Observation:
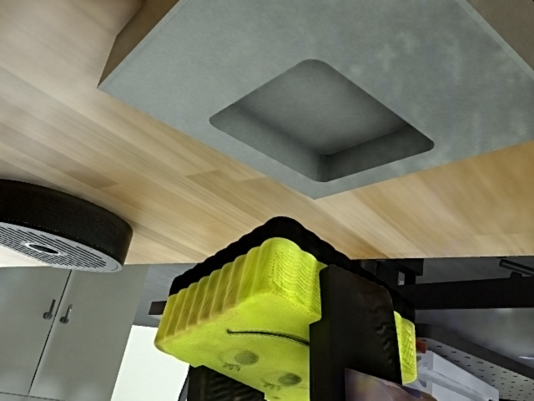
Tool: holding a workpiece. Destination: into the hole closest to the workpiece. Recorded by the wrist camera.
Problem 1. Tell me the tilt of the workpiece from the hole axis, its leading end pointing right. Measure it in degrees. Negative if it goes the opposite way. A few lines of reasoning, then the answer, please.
Leading end at (289, 293)
20 mm back along its center line: (279, 361)
If it were straight, that would be at (277, 367)
The difference has a component of 1.8 px right
At about 3.85 px/mm, that's 1.8 / 3.85 = 0.5 mm
Its back end leans asin(0.5 / 20) = 1° that way, so its leading end points left
=> -1
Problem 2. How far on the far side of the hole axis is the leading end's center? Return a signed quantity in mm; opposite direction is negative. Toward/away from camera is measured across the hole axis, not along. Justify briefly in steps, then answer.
Leading end at (289, 293), hole at (317, 133)
Gap along the axis ≈ 52.6 mm
Pushed straight in, it lands at (317, 132)
Its miss has a component of 1.3 px closer to the camera
Scale that way ≈ 1.59 px/mm
Offset = 1.3 / 1.59 = 0.8 mm
=> -0.8
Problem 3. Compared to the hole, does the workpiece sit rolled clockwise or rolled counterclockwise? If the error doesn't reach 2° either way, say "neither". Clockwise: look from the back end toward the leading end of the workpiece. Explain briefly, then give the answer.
Across its leading end, its midline runs from (217, 249) to (351, 330)
Matched to the hole, that would run from (218, 248) to (350, 331)
So it's rolled about 1° counterclockwise
=> neither
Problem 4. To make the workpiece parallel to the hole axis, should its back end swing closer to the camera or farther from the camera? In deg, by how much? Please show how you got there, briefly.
If it were straight, the workpiece would be seen about 78° from end-on
It's seen about 59° from end-on
Its back end leans 78 - 59 = 19° closer to the camera, so its leading end points farther from the camera
=> farther, 19°
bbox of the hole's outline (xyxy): [203, 53, 441, 184]
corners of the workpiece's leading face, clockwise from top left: (167, 280), (283, 209), (422, 306), (294, 350)
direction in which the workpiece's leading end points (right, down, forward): [0.16, -0.74, 0.65]
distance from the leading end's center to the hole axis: 0.8 mm
